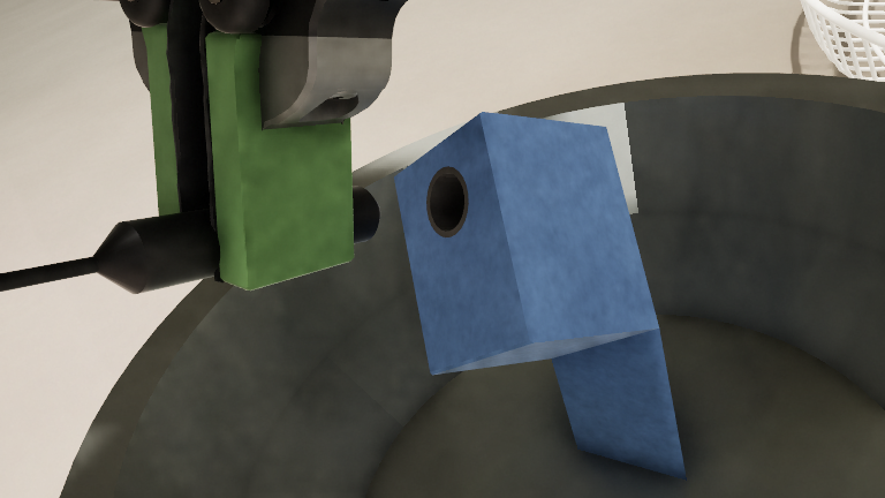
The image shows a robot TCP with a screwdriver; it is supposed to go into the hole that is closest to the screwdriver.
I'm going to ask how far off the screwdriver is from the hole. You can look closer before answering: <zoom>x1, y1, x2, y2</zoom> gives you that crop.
<zoom>330, 120, 530, 320</zoom>
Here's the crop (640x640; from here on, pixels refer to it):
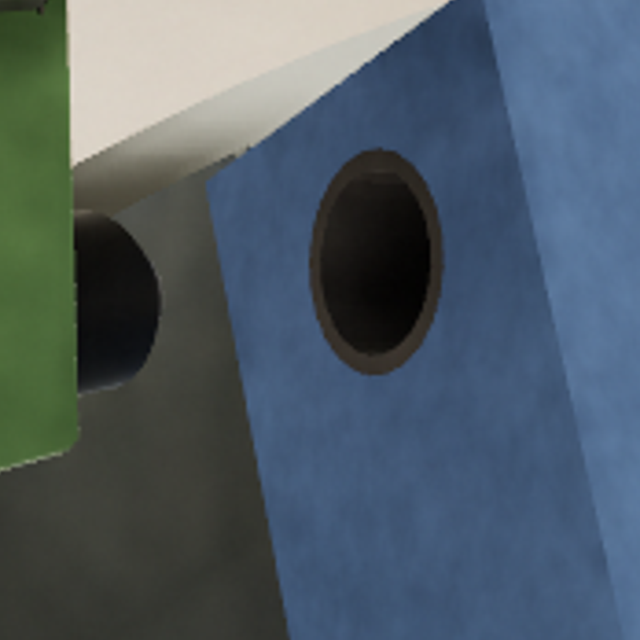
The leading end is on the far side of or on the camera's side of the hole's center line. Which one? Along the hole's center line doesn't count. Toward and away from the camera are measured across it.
Far side
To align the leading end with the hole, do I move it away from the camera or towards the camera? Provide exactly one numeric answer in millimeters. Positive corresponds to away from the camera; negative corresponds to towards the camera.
-3.4
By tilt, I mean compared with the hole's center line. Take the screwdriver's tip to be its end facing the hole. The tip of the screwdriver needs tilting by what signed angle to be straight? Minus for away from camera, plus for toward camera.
+14°
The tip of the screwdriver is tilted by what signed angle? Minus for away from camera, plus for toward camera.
-14°
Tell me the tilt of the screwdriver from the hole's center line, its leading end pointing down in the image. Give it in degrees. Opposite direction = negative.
-8
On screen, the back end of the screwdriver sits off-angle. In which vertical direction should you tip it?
Up
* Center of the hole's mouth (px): (373,262)
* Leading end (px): (128,293)
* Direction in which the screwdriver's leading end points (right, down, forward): [0.64, -0.17, 0.75]
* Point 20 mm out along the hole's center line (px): (104,254)
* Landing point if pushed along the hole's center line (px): (342,297)
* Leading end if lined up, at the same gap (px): (158,256)
